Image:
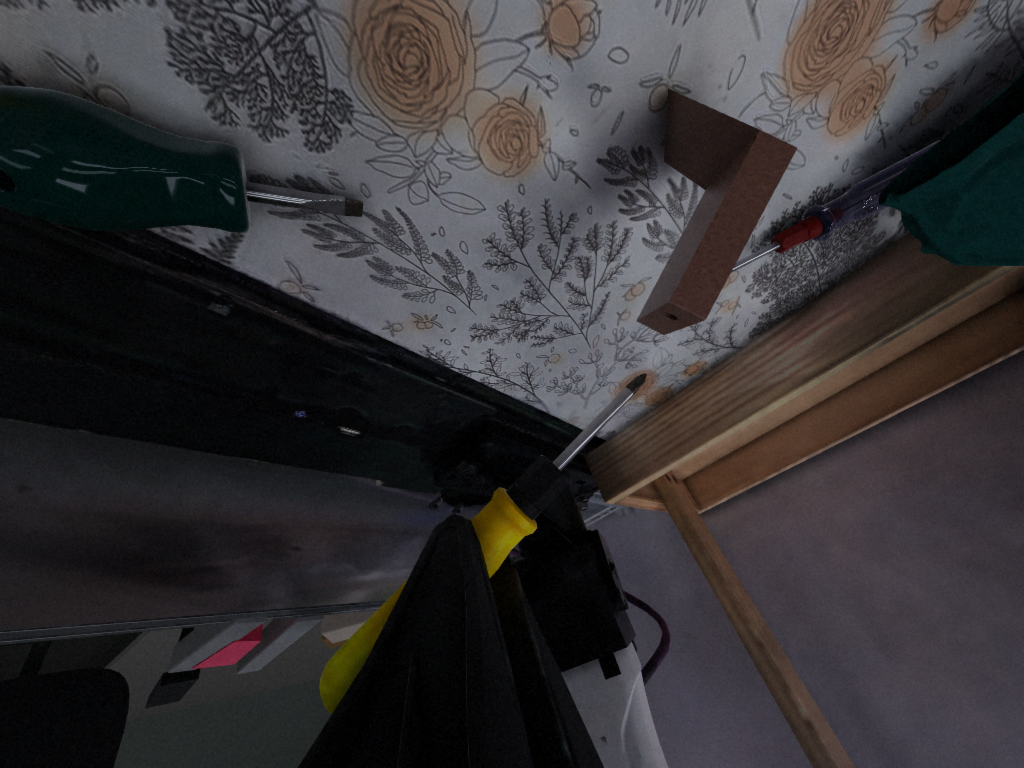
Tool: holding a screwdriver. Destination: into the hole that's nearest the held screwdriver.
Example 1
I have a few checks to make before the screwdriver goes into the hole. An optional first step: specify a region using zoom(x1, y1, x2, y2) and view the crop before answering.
zoom(540, 300, 710, 470)
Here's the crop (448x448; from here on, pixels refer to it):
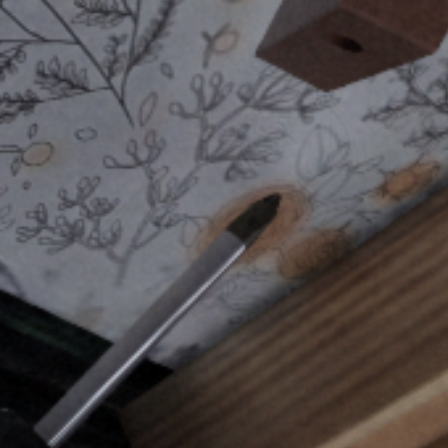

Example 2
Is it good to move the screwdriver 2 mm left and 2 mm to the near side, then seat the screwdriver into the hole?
No. Swing the screwdriver's back end 15° right and 13° to the far side, pivoting on its leading end. Then make that move, and guide it straight in.

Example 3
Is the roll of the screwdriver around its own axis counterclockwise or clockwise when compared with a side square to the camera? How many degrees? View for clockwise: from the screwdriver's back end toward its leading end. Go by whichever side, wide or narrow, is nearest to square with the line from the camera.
Unclear from this view: probably between 36° clockwise and 4° counterclockwise. A closer look or another angle would help.
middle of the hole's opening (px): (344, 42)
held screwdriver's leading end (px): (278, 195)
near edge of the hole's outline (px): (347, 37)
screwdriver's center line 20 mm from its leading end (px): (177, 300)
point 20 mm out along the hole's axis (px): (273, 177)
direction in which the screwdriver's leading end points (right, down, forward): [0.71, -0.70, 0.11]
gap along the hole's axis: 22 mm
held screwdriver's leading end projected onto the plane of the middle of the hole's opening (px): (354, 52)
